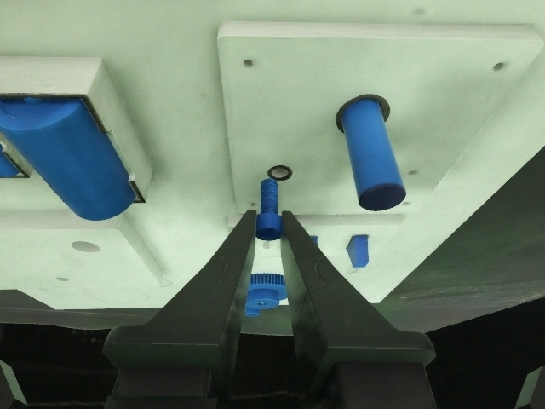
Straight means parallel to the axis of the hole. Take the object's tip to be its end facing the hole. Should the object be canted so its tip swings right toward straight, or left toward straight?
Left
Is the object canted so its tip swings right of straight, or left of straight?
Right
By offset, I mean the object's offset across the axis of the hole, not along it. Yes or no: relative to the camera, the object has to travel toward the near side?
No
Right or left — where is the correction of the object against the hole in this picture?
Right
